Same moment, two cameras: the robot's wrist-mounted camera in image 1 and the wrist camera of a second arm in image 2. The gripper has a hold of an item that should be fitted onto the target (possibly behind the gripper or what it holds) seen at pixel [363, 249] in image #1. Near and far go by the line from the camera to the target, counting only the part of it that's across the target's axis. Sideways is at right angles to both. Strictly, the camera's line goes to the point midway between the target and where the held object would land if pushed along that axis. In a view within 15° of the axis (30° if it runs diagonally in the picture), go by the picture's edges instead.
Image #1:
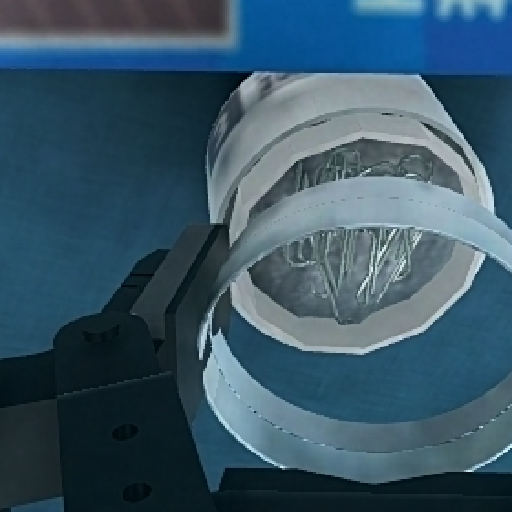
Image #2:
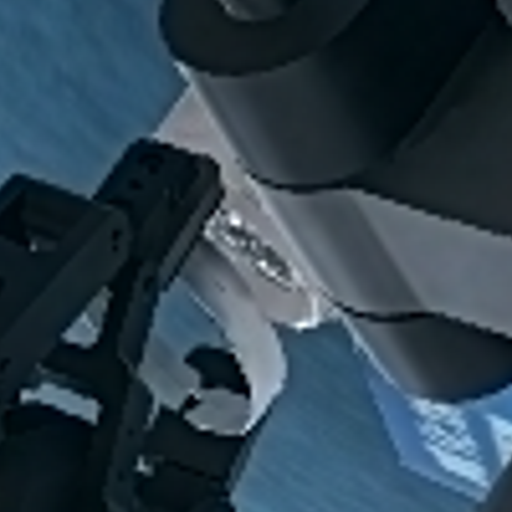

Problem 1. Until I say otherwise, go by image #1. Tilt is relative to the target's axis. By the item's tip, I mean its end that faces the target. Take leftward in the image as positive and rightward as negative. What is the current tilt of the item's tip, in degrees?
-14°

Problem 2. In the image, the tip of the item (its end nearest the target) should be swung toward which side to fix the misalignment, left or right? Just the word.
left

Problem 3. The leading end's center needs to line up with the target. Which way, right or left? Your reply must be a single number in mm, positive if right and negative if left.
1.4

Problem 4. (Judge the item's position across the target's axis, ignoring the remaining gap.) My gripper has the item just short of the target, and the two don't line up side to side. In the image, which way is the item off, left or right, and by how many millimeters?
Left, 1.4 mm

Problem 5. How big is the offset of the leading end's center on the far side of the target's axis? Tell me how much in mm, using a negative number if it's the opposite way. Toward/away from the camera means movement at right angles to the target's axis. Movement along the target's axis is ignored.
2.4

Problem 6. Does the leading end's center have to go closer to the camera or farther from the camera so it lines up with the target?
closer
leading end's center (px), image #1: [377, 311]
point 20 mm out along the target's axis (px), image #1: [388, 317]
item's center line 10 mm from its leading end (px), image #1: [377, 354]
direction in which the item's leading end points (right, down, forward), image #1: [0.02, -0.45, 0.89]
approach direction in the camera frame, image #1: [-0.21, -0.38, 0.90]
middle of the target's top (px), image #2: [226, 253]
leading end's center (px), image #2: [185, 294]
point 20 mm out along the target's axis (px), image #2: [185, 317]
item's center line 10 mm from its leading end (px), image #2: [160, 318]
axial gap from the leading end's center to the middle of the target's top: 14.8 mm
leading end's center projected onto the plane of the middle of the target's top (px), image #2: [216, 247]
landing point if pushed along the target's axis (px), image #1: [360, 261]
